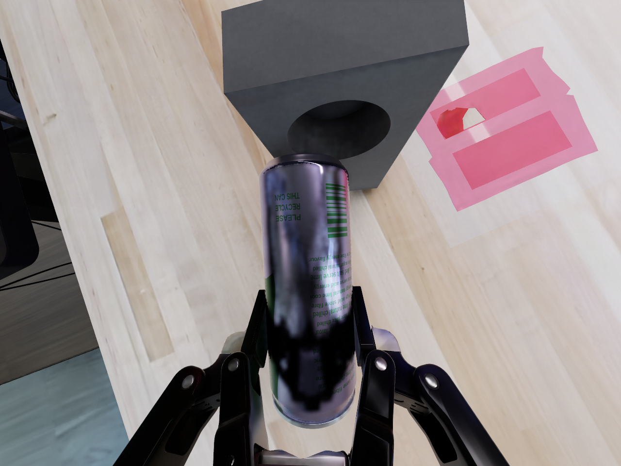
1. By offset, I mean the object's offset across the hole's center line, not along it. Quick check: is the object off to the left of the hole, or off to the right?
It's off to the left.
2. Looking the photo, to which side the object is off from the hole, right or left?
Left
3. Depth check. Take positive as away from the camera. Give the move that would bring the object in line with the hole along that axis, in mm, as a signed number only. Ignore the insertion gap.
-8.4
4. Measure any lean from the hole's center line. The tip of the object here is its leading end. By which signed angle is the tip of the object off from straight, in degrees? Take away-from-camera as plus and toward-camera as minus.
-5°
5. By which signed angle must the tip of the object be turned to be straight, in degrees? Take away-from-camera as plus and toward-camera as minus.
+5°
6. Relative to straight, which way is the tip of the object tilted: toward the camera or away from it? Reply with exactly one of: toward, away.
toward
